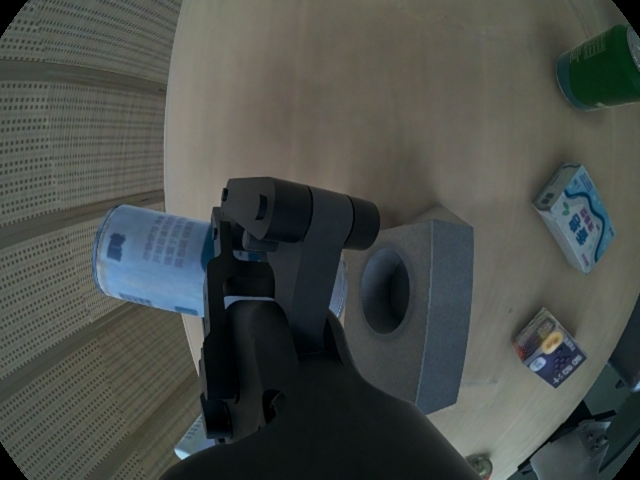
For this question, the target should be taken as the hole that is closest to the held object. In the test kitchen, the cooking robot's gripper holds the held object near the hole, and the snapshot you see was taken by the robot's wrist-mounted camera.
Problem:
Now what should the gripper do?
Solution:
Tilt the held object's tail end 5° down in the image, pivoting on its leading end. Shift the held object 1.39 cm towards the camera. Then guide it straight in.
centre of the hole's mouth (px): (382, 291)
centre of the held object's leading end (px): (329, 289)
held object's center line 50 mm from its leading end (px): (247, 277)
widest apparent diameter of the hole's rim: 85 px
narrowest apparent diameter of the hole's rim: 48 px
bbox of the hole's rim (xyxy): [361, 248, 409, 334]
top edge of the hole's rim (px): (382, 248)
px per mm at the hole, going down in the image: 1.6
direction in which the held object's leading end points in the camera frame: [0.93, 0.19, 0.33]
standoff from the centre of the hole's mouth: 2.98 cm
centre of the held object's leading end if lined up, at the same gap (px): (338, 290)
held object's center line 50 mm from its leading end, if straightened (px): (247, 285)
